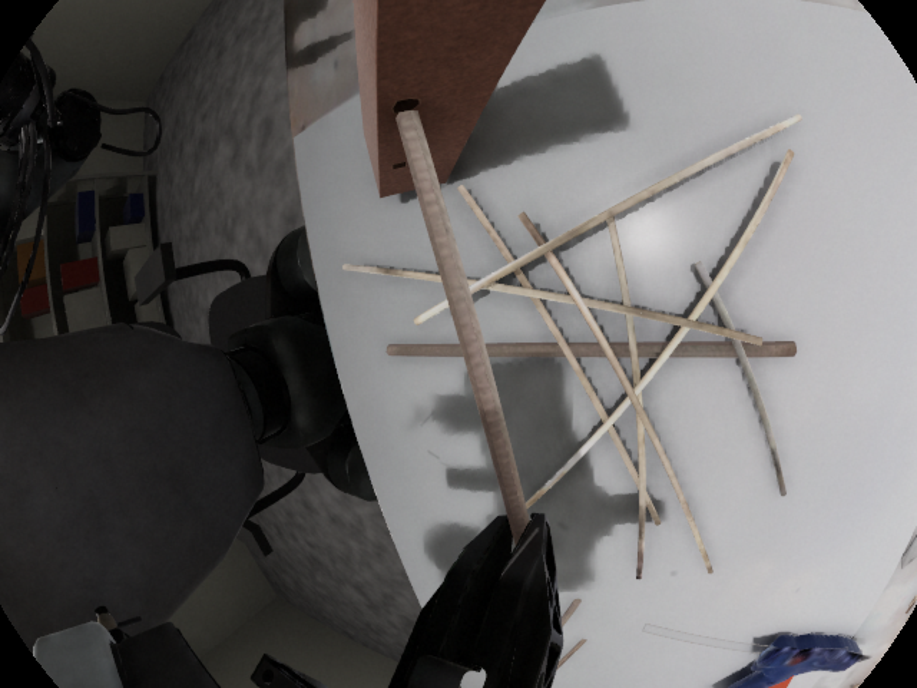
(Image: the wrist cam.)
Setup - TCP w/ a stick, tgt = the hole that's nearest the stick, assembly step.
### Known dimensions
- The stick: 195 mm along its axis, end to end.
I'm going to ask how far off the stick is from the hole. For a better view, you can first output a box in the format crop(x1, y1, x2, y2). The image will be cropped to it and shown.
crop(340, 90, 490, 240)
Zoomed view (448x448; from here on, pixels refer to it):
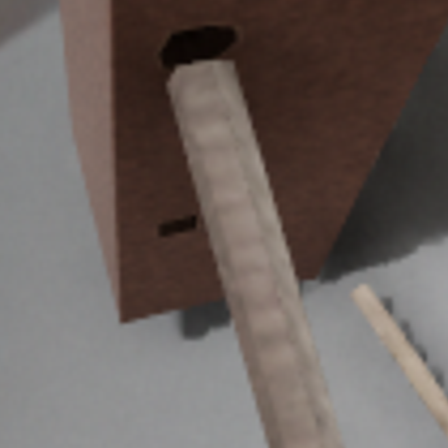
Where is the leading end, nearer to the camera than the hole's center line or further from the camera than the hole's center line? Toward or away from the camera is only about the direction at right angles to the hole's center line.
further
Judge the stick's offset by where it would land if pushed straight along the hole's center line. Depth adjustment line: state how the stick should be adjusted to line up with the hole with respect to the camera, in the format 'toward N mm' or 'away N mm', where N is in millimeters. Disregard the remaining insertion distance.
toward 3 mm
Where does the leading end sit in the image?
(200, 78)
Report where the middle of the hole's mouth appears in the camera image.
(198, 47)
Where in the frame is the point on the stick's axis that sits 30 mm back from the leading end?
(281, 363)
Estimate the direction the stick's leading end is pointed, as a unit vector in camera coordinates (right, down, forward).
[-0.27, -0.95, -0.14]
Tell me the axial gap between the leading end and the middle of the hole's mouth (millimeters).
2 mm
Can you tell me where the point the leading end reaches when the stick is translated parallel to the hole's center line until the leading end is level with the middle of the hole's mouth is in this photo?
(196, 63)
